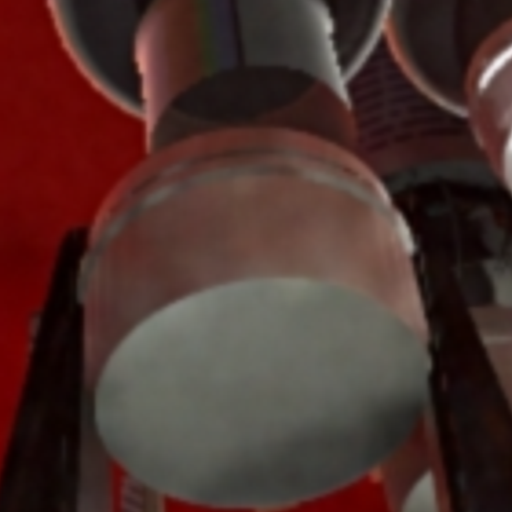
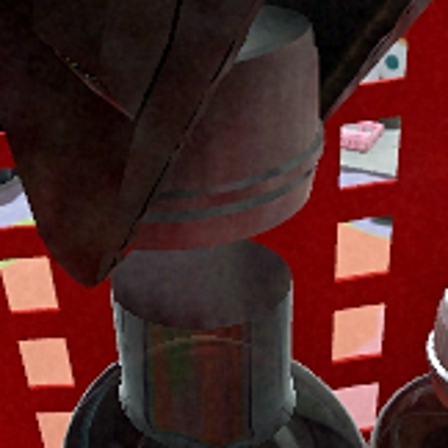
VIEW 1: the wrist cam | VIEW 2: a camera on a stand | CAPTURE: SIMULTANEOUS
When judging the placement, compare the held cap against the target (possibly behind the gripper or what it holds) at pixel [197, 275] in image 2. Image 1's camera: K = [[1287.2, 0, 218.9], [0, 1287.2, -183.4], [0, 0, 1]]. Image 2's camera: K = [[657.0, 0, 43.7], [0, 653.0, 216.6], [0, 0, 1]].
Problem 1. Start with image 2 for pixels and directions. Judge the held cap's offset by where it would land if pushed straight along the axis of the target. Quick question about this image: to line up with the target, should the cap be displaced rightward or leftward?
It should be displaced rightward.
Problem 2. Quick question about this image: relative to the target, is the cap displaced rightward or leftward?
It's displaced leftward.
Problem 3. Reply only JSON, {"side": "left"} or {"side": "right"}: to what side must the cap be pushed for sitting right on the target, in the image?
{"side": "right"}
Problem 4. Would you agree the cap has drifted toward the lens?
Yes
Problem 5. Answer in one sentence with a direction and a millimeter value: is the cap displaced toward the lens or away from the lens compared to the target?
It is displaced 1.3 mm toward the lens.
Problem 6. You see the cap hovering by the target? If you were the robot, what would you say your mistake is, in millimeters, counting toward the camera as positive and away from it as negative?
+1.3 mm
